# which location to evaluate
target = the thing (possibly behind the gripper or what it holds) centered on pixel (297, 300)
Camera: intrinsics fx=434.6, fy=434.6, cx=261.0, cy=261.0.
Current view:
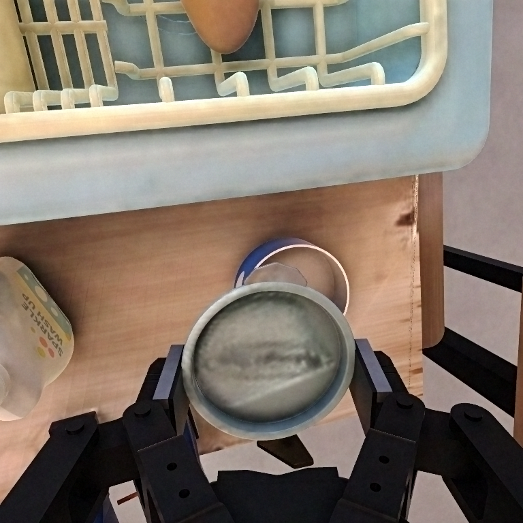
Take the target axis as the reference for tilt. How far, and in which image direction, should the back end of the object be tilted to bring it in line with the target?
7° to the right
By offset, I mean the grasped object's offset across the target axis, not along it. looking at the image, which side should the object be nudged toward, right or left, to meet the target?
right
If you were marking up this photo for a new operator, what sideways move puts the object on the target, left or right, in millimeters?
Right, 33.8 mm
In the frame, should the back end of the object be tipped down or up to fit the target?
up
